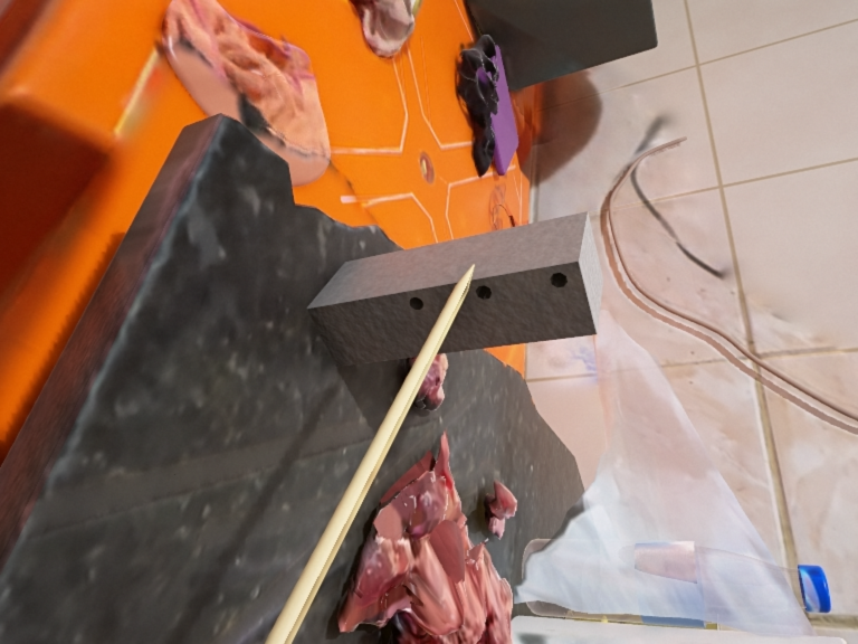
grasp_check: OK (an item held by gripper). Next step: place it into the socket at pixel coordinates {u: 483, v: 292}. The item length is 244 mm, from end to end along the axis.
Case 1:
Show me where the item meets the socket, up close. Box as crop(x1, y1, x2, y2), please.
crop(430, 210, 550, 330)
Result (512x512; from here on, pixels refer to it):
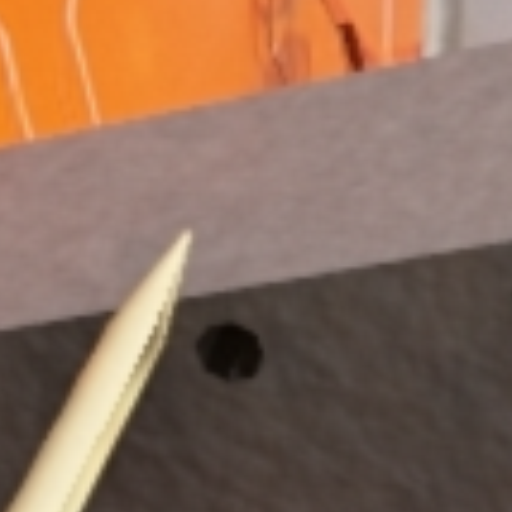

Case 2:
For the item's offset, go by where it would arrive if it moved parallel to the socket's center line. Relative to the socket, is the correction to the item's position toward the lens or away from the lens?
Away from the lens

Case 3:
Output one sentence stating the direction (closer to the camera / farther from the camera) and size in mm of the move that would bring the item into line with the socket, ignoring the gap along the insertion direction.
Move it 9.9 mm farther from the camera.

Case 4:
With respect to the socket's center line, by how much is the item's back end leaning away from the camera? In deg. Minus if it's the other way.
5

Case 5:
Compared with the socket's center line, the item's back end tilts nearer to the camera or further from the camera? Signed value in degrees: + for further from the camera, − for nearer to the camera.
5

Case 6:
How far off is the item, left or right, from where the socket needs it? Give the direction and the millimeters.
7.5 mm left

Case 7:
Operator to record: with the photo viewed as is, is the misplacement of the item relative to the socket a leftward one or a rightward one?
Leftward

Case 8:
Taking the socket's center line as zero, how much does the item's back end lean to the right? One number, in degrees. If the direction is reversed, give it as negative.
-1
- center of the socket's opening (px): (229, 352)
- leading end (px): (187, 234)
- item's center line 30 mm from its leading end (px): (80, 441)
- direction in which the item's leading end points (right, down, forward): [0.33, -0.60, 0.73]
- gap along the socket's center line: 1.0 mm
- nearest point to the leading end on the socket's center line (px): (227, 358)
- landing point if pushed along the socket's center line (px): (189, 229)
